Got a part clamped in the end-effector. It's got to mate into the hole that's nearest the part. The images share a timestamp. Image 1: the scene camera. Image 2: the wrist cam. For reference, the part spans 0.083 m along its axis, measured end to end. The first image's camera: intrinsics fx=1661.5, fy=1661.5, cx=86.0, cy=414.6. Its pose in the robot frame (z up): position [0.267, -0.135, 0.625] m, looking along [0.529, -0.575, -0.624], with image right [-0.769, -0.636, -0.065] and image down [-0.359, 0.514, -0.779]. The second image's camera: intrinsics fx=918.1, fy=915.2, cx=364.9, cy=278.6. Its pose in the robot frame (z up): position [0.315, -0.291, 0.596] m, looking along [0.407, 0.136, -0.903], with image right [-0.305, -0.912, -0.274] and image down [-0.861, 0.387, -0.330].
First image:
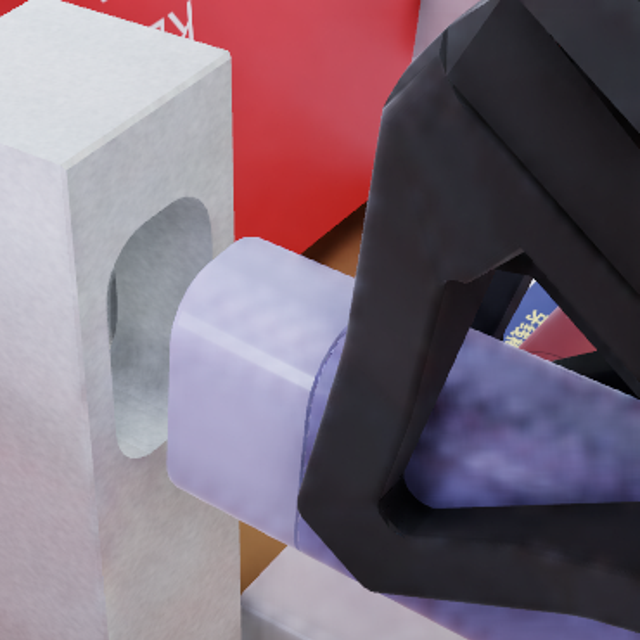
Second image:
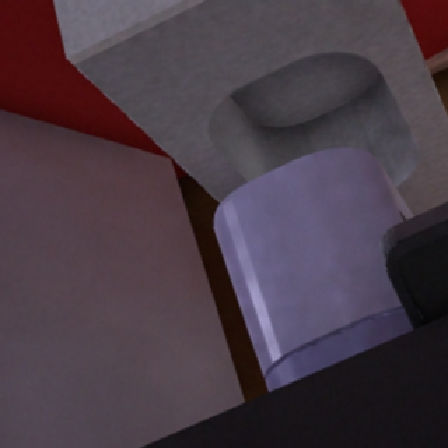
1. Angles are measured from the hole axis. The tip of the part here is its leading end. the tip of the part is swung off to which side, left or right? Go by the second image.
left

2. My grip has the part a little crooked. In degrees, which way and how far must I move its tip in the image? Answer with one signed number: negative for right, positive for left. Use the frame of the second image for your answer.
-2°

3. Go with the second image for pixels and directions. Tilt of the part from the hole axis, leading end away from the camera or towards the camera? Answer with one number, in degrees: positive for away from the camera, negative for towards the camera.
-4

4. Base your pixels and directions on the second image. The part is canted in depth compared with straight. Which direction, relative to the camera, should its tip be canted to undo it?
Away from the camera
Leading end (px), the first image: (212, 363)
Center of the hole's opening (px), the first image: (163, 330)
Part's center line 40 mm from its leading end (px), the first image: (489, 495)
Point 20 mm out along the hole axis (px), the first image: (287, 382)
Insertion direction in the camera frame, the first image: [-0.77, -0.36, 0.53]
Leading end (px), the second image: (321, 219)
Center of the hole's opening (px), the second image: (323, 147)
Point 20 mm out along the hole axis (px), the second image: (369, 276)
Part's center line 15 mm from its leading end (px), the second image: (361, 324)
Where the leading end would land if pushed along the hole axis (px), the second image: (298, 153)
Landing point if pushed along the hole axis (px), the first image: (148, 336)
